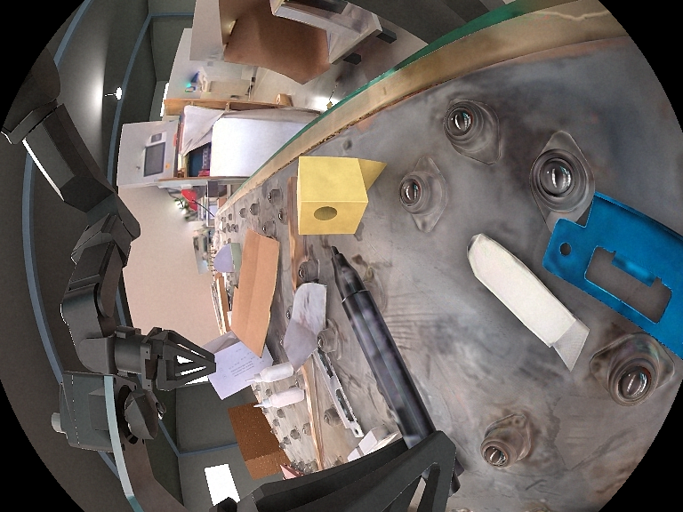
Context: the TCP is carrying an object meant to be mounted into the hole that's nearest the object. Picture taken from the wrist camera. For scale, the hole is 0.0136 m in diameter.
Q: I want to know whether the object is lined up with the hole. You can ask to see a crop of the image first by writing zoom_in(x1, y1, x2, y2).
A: zoom_in(260, 160, 410, 310)
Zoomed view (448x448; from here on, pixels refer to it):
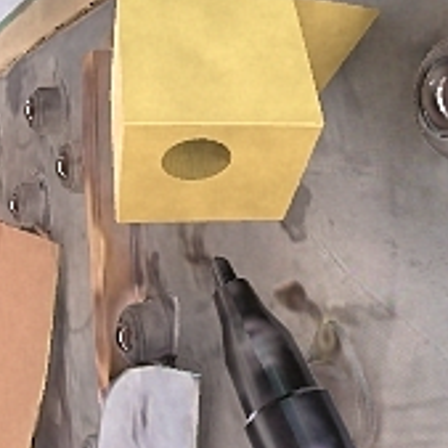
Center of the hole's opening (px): (196, 160)
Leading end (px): (216, 257)
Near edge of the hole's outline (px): (193, 139)
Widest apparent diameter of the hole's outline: 70 px
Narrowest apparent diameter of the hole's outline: 41 px
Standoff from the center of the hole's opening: 22.9 mm
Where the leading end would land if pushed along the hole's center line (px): (202, 153)
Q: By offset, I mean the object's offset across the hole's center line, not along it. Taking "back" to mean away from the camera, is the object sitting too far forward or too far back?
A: too far forward
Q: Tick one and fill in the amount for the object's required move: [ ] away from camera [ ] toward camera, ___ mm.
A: Away from camera, 2.0 mm
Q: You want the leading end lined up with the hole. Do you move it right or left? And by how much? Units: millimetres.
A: Left, 1.4 mm
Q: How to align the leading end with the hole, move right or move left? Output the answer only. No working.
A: Left
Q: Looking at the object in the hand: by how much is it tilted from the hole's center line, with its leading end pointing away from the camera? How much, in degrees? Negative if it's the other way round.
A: 1
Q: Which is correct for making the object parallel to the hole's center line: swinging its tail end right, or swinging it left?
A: Left
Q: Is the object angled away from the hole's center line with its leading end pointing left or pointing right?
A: Left
